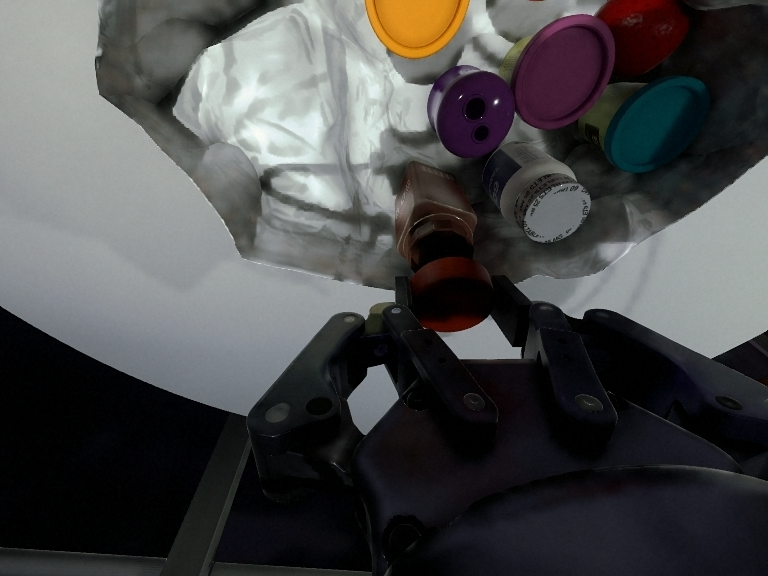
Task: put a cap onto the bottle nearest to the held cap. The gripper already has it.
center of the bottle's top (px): (440, 257)
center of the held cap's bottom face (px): (448, 288)
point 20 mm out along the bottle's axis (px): (446, 278)
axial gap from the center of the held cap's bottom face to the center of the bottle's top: 19 mm
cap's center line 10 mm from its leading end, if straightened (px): (451, 300)
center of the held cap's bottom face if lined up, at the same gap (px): (445, 277)
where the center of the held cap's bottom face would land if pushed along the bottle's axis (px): (443, 267)
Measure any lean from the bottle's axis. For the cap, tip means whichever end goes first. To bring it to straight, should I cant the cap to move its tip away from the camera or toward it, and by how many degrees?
Tip away from the camera, 5.2°
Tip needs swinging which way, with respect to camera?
Away from the camera.
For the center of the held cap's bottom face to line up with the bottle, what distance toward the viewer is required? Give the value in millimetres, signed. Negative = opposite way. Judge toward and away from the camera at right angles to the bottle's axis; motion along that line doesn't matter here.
8
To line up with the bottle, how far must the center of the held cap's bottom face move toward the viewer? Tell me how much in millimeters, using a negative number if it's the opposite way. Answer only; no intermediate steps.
8
